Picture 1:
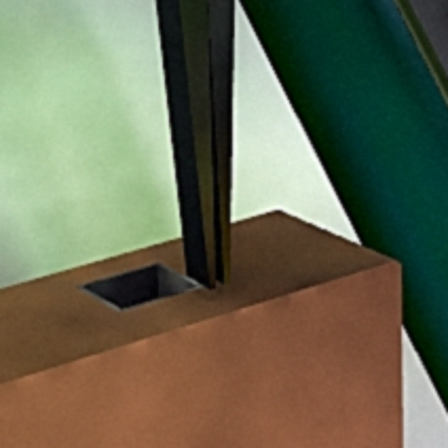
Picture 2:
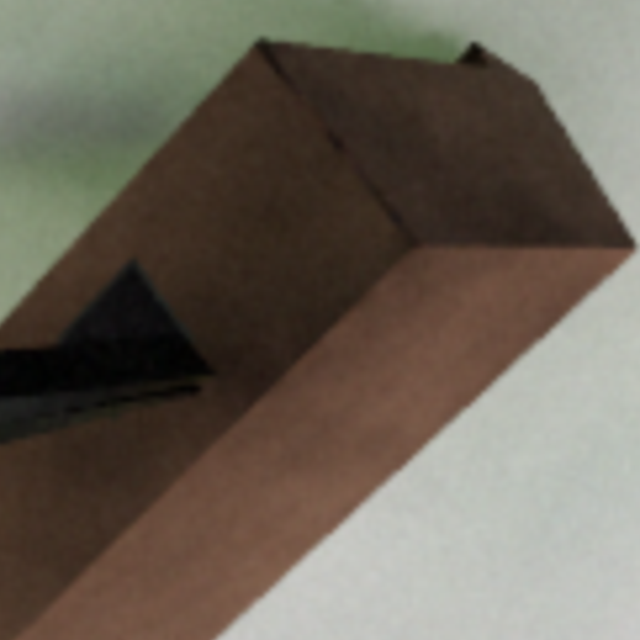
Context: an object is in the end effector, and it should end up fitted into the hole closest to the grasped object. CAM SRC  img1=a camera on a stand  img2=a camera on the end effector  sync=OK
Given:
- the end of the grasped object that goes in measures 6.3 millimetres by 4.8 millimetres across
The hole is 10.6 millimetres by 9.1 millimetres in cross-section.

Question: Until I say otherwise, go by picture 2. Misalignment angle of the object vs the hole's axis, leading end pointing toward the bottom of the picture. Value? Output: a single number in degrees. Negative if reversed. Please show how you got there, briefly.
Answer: Leading end at x=190, y=364
20 mm back along its center line: x=62, y=387
If it were straight, that would be at x=58, y=371
The difference has a component of 15.6 px toward the bottom of the picture
At about 11.95 px/mm, that's 15.6 / 11.95 = 1.3 mm
Its tail end leans asin(1.3 / 20) = 4° that way, so its leading end points toward the top of the picture
Final answer: -4
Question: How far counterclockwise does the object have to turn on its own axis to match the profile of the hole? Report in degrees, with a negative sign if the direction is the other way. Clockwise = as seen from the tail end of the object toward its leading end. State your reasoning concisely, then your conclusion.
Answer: Across its leading end, its midline runs from x=175, y=344 to x=206, y=384
Matched to the hole, that would run from x=175, y=344 to x=206, y=385
So it's rolled about 1° counterclockwise
Final answer: -1
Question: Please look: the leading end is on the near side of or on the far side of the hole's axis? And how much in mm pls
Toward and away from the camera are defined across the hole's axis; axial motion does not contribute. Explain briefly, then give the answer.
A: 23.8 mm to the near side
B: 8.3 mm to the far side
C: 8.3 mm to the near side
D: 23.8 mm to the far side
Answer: Picture 2: leading end at x=190, y=364, hole at x=123, y=339
Picture 1: leading end at x=208, y=279, hole at x=139, y=286
Let g be the gap along the axis, d the offset away from picture 2's camera, and s the offset downward in picture 2
s ≈ 2.6 mm
In picture 2 it looks -5.9 mm out along the axis: 0.57 g + 0.82 d - 0.01 s = -5.9
In picture 1 it looks 0.2 mm out along the axis: 0.93 g + 0.05 d - 0.37 s = 0.2
Solving: g = 1.7 mm, d = -8.3 mm
Final answer: C
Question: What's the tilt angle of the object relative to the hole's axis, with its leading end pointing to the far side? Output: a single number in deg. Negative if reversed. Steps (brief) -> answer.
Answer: Leading end at x=190, y=364
20 mm back along its center line: x=62, y=387
If it were straight, that would be at x=58, y=371
The difference has a component of 2.6 px to the near side
At about 9.66 px/mm, that's 2.6 / 9.66 = 0.3 mm
Its tail end leans asin(0.3 / 20) = 1° that way, so its leading end points to the far side
Final answer: 1
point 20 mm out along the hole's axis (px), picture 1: x=128, y=122
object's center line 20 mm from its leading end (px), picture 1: x=200, y=116
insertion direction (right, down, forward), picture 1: [0.06, 0.91, 0.41]
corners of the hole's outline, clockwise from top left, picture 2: x=132, y=264, x=187, y=339, x=114, y=414, x=62, y=339
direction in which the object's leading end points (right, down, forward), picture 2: [0.62, -0.12, 0.78]
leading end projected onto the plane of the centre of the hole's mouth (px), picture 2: x=201, y=364
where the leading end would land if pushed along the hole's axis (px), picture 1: x=208, y=293
